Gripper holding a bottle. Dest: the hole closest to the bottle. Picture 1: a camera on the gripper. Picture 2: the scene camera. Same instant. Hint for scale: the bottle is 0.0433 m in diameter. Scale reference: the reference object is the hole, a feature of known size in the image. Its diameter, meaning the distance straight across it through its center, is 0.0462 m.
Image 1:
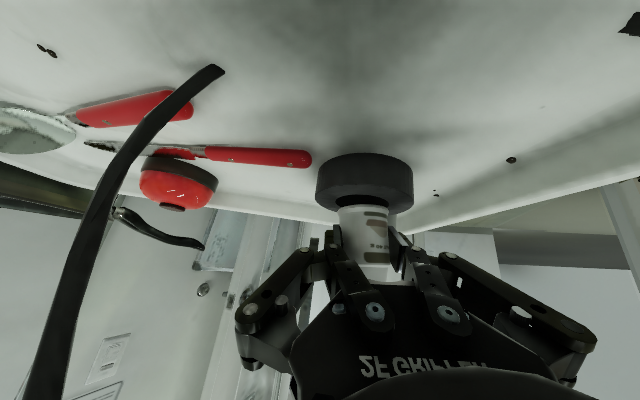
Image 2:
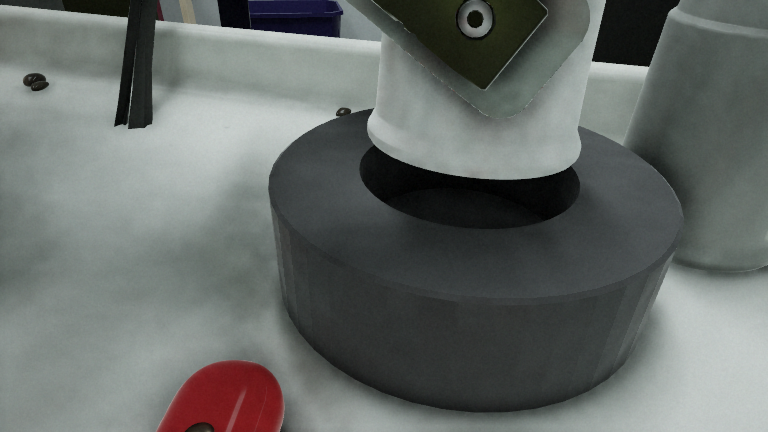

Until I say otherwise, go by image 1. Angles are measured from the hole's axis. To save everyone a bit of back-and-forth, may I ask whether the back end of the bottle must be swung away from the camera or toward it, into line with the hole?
Toward

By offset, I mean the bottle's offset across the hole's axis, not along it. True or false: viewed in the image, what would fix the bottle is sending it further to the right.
False

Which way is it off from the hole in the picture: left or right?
Right
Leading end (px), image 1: (362, 211)
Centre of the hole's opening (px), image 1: (361, 204)
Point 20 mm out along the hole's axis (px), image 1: (360, 226)
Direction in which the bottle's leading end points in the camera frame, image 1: [0.03, -0.95, 0.30]
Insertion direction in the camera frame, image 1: [0.13, -0.94, 0.32]
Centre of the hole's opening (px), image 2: (467, 168)
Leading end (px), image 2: (470, 139)
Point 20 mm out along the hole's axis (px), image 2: (478, 75)
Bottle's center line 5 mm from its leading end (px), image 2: (473, 116)
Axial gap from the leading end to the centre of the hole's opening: 6.3 mm
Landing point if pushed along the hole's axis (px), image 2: (467, 166)
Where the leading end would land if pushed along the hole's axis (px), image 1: (362, 204)

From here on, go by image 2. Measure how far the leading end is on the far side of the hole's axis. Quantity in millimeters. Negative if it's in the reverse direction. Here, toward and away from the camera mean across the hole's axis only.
+1.1

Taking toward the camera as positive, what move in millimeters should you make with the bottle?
1.1 mm

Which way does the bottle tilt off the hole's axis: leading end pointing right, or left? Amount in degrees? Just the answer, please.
1 degree left

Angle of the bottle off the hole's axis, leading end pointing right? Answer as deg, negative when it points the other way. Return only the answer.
-1
